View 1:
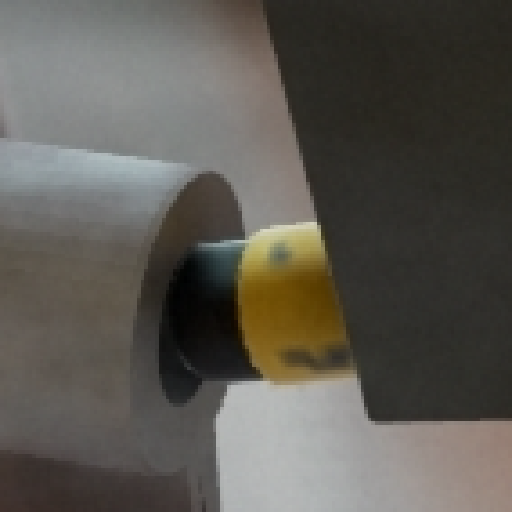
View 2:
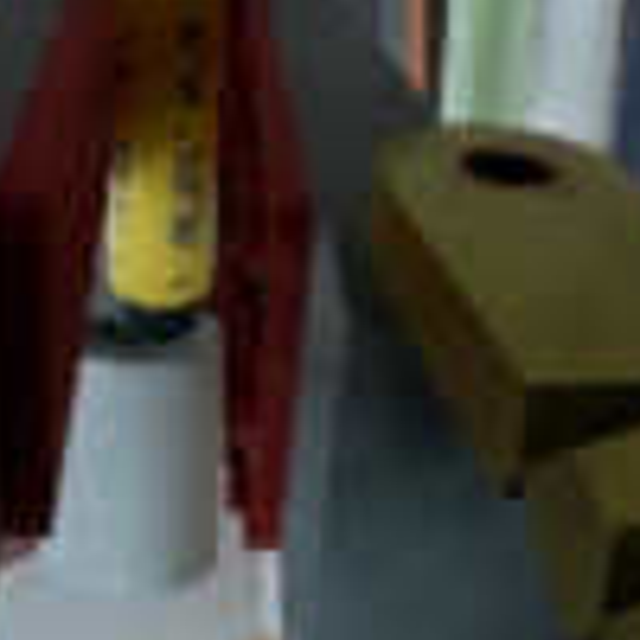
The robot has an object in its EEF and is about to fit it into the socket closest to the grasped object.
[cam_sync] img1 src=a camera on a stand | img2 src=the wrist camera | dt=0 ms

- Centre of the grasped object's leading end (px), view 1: (195, 317)
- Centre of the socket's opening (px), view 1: (190, 322)
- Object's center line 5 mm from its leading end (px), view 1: (265, 308)
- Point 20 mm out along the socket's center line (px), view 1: (485, 368)
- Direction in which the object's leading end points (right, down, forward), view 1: [-0.94, 0.13, 0.33]
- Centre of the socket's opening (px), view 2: (135, 331)
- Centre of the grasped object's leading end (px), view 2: (158, 325)
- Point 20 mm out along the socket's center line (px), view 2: (142, 143)
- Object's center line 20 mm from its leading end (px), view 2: (164, 151)
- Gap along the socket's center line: 1.3 mm
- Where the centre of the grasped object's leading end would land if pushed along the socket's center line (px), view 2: (157, 337)
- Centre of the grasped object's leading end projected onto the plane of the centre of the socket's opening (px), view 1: (176, 314)
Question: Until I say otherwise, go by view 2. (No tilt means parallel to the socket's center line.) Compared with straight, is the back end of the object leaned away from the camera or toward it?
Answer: Toward the camera
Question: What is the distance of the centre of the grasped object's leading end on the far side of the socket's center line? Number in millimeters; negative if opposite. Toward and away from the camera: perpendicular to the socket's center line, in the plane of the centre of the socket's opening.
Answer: -1.8
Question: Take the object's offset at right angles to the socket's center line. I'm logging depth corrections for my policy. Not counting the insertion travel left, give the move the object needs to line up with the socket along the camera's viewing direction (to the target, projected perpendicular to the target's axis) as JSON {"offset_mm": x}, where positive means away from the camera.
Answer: {"offset_mm": 1.8}
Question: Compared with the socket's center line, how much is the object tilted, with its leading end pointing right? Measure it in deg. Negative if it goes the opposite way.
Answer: 0
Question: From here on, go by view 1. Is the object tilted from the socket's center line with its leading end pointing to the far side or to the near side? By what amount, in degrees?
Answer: Far side, 8°
